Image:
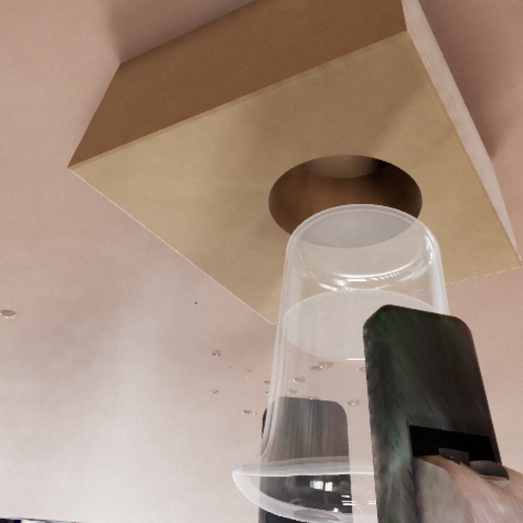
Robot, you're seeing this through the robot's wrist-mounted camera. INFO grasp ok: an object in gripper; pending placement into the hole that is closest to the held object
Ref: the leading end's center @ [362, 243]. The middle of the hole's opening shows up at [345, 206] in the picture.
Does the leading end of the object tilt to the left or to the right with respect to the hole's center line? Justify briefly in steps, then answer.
Leading end at [362, 243]
50 mm back along its center line: [364, 443]
If it were straight, that would be at [372, 444]
The difference has a component of 7.6 px to the left
At about 4.6 px/mm, that's 7.6 / 4.6 = 1.7 mm
Its rear end leans asin(1.7 / 50) = 2° that way, so its leading end points to the right
Final answer: Right

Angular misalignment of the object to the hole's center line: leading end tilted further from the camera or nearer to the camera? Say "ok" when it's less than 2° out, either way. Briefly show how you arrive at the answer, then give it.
If it were straight, the object would be seen about 58° from end-on
It's seen about 57° from end-on
Its rear end leans 58 - 57 = 1° nearer to the camera, so its leading end points further from the camera
Final answer: ok

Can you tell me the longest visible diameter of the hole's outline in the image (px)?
154

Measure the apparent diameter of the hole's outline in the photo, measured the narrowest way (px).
93

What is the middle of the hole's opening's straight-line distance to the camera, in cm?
16.2 cm

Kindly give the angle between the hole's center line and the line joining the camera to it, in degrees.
54

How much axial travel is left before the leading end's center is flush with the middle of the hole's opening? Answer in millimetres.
13.6 mm

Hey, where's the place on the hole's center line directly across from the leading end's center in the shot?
[345, 244]

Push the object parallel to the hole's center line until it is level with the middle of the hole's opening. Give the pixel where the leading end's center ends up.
[360, 204]
